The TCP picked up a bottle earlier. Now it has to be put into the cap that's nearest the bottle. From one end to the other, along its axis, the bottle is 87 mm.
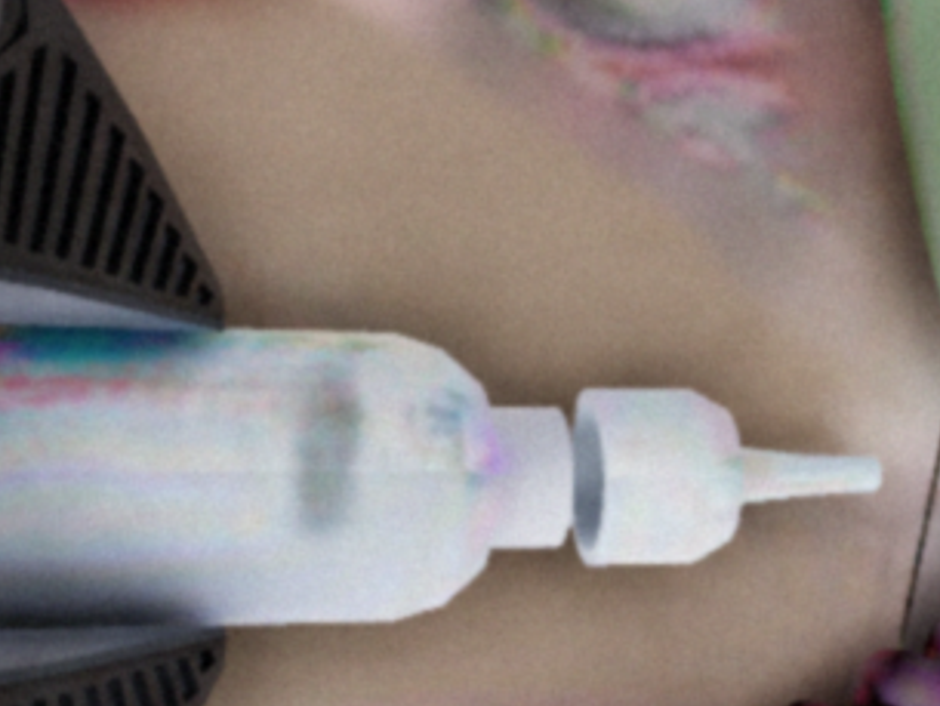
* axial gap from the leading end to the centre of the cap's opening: 4 mm
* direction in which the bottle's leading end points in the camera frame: [0.93, -0.02, 0.37]
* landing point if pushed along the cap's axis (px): (590, 476)
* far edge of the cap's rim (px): (570, 477)
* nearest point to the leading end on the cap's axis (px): (552, 477)
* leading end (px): (555, 477)

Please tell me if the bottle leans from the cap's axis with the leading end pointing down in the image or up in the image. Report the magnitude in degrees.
1° down

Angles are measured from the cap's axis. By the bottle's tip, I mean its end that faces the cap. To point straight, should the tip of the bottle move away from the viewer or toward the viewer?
toward

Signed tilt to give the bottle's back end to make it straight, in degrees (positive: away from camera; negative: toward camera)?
+2°
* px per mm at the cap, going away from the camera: 2.0
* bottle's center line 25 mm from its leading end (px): (326, 477)
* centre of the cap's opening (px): (586, 477)
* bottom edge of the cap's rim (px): (588, 552)
